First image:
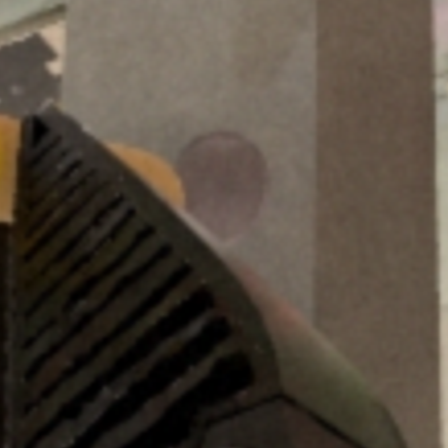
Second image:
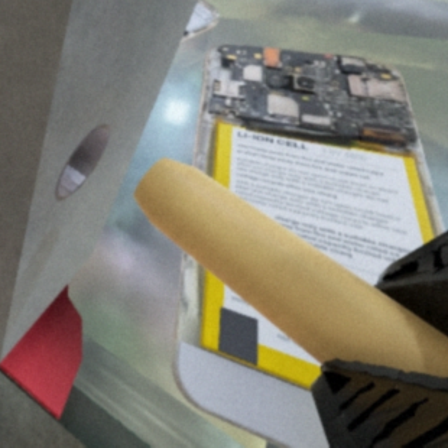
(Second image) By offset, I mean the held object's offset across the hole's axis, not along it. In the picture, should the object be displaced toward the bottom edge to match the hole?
Yes
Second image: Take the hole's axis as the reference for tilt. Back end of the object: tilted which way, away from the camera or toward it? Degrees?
Toward the camera, 5.8°
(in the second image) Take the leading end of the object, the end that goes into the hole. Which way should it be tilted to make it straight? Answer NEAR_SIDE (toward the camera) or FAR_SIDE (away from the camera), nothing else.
NEAR_SIDE
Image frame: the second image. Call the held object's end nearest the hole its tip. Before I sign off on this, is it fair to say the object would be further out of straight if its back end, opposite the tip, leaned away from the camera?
No
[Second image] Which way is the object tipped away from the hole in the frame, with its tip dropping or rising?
rising
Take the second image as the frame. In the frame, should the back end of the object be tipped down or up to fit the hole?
up
